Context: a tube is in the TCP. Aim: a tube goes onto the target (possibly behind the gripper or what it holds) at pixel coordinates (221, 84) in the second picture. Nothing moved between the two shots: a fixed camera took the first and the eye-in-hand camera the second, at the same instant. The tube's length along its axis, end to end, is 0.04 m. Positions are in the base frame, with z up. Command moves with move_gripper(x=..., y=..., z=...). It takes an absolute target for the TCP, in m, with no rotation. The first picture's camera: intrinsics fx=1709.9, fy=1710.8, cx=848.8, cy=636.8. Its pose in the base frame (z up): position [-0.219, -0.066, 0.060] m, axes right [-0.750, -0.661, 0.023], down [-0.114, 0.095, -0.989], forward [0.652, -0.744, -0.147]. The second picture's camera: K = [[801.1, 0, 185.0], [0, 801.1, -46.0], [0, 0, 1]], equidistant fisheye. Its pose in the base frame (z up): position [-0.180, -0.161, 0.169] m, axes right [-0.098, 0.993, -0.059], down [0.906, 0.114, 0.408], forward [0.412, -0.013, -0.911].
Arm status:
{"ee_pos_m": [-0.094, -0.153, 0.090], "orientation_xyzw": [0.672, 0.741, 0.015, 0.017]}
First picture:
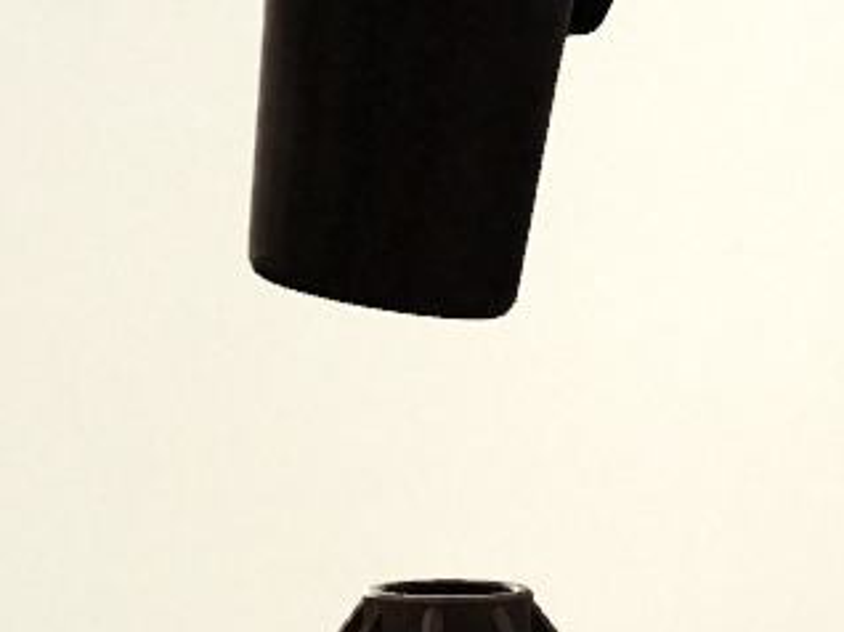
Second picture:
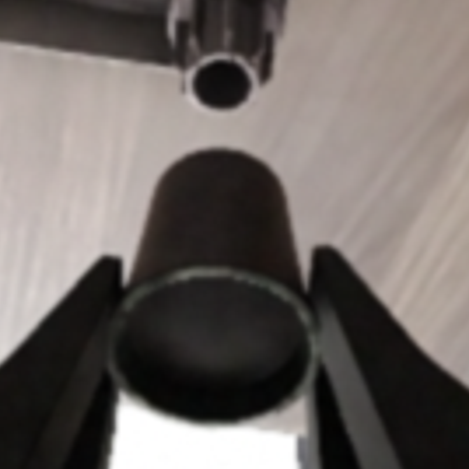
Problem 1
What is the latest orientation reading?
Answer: [0.672, 0.741, 0.015, 0.017]
